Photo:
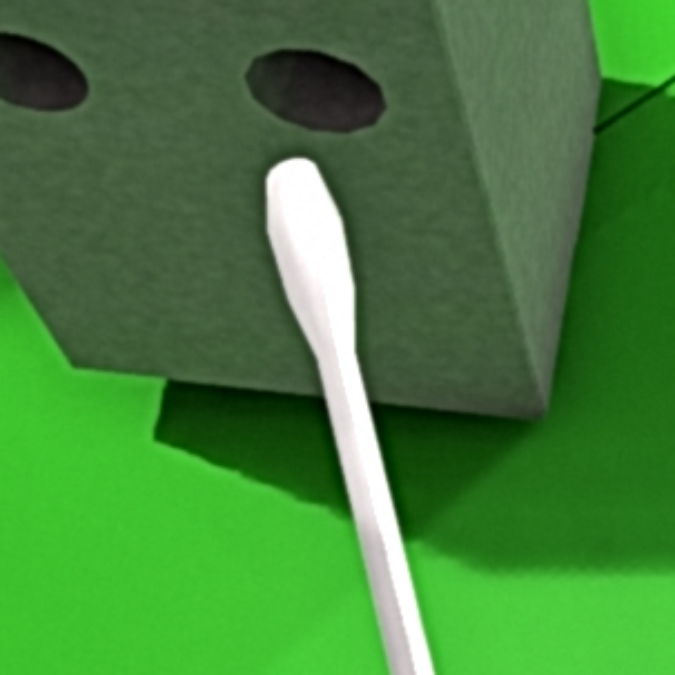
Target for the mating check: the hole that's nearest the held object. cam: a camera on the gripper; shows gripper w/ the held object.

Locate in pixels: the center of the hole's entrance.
[315, 91]
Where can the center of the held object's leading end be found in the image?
[289, 160]
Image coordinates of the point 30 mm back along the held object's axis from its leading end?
[385, 560]
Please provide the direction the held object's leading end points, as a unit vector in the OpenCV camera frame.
[-0.22, -0.75, 0.62]
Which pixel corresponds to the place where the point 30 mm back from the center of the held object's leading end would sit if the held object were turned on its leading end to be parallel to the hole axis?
[172, 574]
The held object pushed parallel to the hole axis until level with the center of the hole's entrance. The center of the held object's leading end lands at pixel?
[309, 88]
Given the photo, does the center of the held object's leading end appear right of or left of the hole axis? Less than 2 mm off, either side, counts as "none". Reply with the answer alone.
none
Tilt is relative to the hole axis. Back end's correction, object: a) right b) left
b
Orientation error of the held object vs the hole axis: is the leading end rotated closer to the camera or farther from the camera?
farther
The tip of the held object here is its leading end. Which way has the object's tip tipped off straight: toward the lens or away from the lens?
Away from the lens, by 9°.
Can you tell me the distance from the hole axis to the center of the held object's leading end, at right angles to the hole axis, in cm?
0.1 cm
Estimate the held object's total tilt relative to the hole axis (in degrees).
25°
